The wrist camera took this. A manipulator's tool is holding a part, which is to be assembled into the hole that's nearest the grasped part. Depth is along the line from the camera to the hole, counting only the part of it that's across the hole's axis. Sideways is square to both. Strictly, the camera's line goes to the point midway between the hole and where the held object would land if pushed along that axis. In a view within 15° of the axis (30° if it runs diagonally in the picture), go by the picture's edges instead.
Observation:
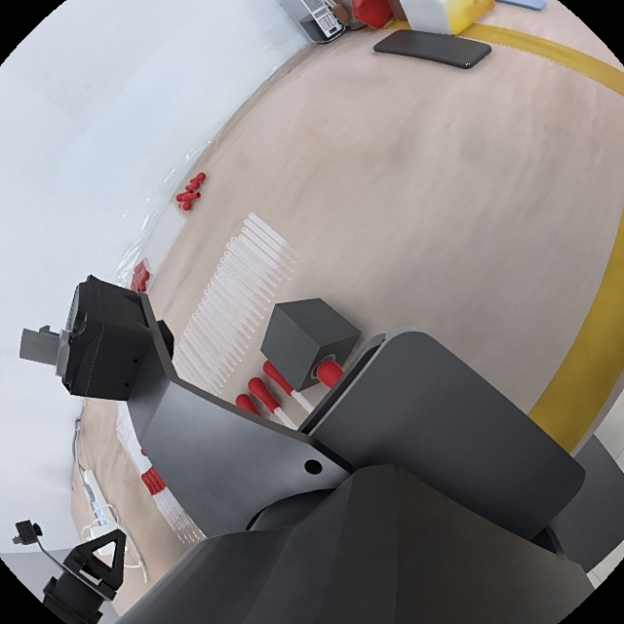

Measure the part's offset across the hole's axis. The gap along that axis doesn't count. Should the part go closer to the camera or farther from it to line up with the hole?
Farther

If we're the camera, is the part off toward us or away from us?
toward us
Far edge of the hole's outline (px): [326, 370]

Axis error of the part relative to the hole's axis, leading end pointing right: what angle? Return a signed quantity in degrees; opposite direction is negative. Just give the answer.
+1.0
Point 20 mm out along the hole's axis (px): [344, 387]
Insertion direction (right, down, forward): [-0.64, -0.57, 0.51]
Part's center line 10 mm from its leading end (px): [331, 375]
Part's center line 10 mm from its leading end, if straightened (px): [332, 375]
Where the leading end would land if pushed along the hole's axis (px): [320, 363]
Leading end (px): [321, 364]

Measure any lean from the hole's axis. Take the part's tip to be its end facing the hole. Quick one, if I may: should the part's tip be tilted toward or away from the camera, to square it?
Toward

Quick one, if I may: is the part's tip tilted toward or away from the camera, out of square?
Away
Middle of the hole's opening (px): [323, 366]
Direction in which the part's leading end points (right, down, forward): [-0.60, -0.53, 0.60]
